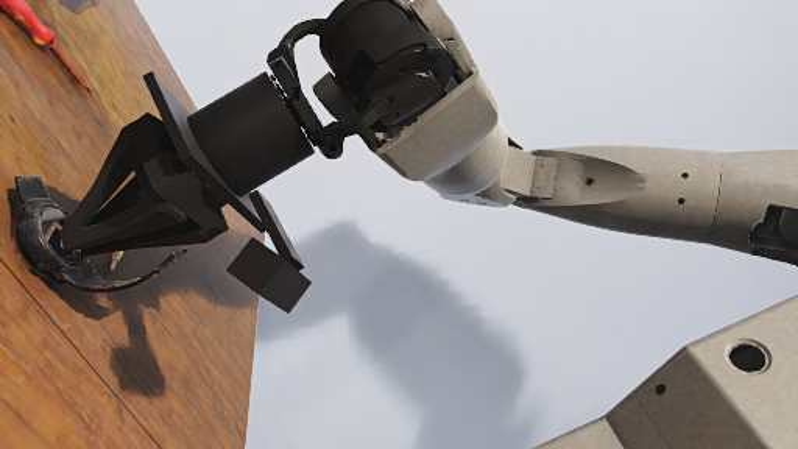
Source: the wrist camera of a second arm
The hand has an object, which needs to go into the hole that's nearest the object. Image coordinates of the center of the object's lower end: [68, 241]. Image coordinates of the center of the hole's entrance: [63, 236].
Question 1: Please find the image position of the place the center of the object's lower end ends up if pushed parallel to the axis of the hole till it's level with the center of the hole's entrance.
[62, 244]

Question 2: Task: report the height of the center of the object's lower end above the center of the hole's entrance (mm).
3.7 mm

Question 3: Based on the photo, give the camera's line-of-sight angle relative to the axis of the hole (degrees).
62.0°

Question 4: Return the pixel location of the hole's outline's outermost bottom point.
[79, 262]

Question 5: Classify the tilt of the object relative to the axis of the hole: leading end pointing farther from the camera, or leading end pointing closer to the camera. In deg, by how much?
Farther, 4.1°

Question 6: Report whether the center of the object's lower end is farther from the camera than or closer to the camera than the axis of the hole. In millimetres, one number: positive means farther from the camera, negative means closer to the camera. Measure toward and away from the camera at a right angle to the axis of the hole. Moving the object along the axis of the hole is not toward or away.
-5.9

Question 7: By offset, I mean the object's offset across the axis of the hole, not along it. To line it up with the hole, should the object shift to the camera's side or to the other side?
the other side

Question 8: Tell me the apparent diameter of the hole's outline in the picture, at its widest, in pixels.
60 px

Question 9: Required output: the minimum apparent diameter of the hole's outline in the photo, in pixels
31 px

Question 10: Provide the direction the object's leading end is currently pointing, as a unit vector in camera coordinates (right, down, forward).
[-0.95, 0.31, 0.06]
